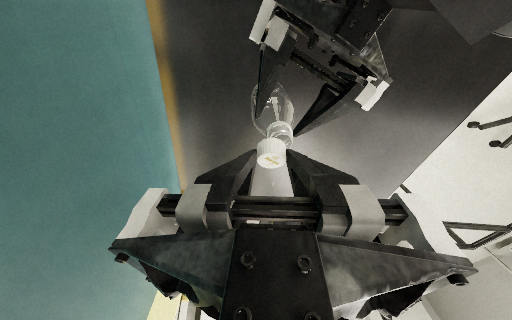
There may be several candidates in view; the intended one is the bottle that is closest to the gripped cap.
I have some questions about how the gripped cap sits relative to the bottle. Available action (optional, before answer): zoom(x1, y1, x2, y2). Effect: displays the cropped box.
zoom(220, 90, 320, 190)
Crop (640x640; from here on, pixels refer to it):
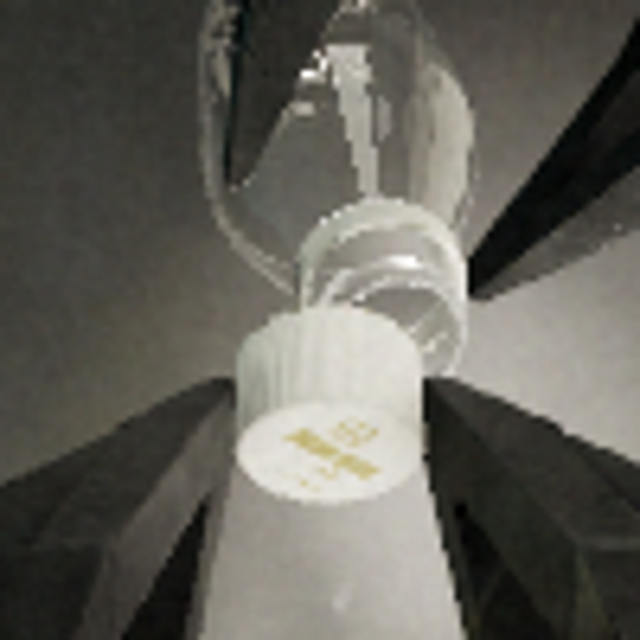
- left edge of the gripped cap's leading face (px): (239, 376)
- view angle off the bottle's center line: 32 deg
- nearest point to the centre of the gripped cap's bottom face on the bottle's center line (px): (400, 357)
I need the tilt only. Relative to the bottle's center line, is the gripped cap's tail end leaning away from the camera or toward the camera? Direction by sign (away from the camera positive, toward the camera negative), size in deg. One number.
+17
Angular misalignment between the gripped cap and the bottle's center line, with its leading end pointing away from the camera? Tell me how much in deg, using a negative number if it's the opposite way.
-17
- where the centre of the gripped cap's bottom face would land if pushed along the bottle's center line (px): (325, 349)
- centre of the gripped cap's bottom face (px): (328, 365)
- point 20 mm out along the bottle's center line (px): (415, 408)
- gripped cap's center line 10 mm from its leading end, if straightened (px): (334, 398)
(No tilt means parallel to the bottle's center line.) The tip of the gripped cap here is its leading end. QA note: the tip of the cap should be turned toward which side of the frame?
Left
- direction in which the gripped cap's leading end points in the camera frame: [0.05, -0.83, 0.56]
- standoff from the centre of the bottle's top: 5.0 mm
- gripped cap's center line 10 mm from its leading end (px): (328, 413)
